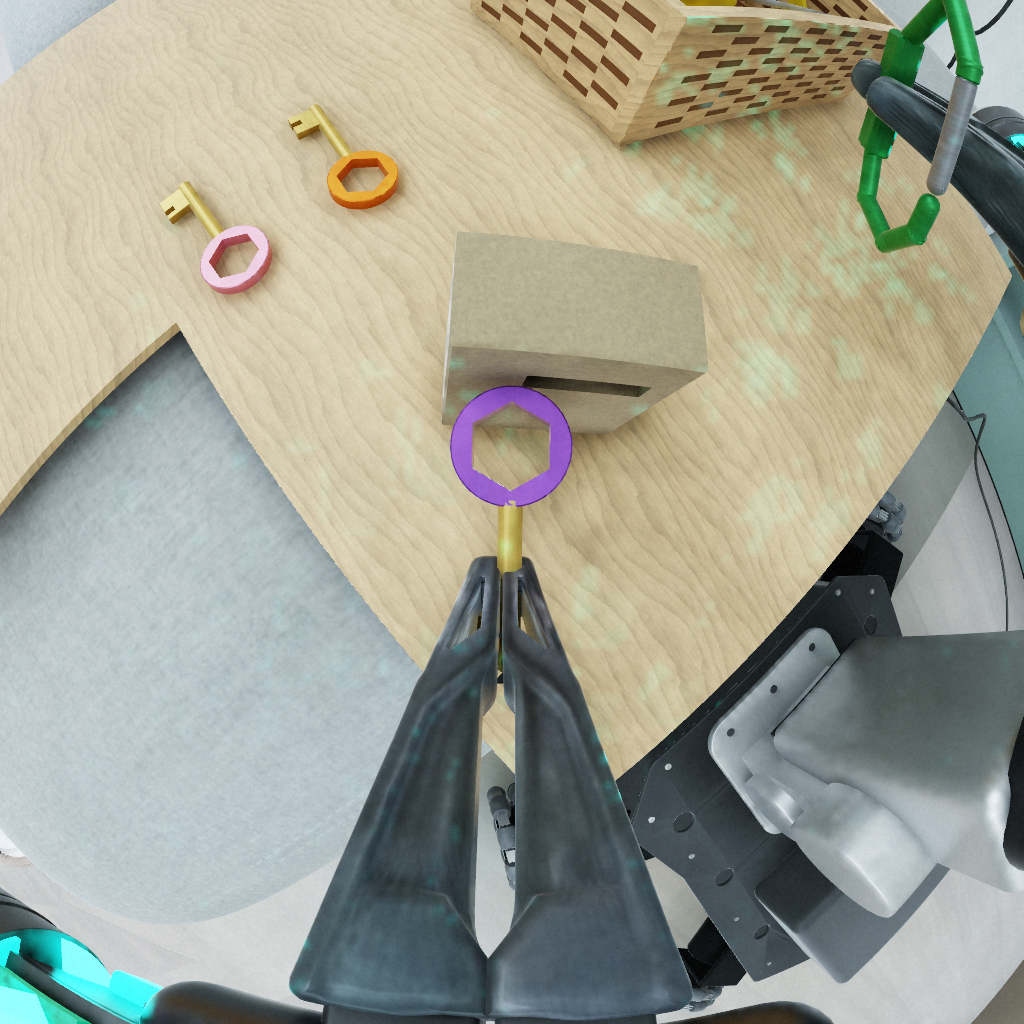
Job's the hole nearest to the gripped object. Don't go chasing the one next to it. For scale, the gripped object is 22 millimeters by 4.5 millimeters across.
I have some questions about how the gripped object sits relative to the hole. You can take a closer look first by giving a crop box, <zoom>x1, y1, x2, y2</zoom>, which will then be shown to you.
<zoom>290, 270, 750, 730</zoom>
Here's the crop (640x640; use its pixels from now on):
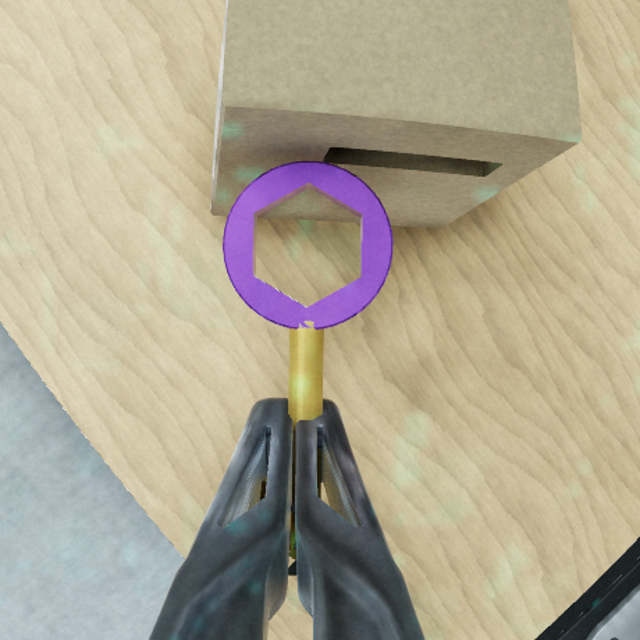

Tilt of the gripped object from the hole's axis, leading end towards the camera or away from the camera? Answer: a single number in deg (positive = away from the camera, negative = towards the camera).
-7

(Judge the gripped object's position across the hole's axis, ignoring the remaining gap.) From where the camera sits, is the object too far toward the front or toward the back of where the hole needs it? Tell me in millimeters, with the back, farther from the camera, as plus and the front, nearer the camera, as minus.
-4.9 mm

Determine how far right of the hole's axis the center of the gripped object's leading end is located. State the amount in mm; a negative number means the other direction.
-14.0

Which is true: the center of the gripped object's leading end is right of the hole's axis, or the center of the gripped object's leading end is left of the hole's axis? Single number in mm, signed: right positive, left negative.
-14.0

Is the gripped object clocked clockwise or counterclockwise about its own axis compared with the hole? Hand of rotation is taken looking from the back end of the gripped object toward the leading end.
Counterclockwise

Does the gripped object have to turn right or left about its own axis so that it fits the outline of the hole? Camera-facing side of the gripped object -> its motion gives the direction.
Right

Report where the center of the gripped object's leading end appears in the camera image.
(309, 163)

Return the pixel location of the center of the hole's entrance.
(412, 162)

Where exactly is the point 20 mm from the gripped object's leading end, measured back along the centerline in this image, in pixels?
(306, 314)

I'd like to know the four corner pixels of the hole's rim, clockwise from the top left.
(330, 146), (504, 163), (484, 177), (321, 162)

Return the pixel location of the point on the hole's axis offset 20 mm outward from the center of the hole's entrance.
(413, 304)

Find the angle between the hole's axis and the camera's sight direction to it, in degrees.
72

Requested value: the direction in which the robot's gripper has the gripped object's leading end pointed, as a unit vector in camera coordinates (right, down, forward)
[0.02, -1.00, -0.05]

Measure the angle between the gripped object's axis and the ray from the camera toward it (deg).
79

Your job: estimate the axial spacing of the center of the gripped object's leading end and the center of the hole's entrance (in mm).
1.9

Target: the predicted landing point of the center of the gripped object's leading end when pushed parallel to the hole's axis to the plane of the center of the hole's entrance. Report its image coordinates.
(310, 149)

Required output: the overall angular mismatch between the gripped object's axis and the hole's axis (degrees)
7

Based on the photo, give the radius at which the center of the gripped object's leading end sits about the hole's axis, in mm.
14.8
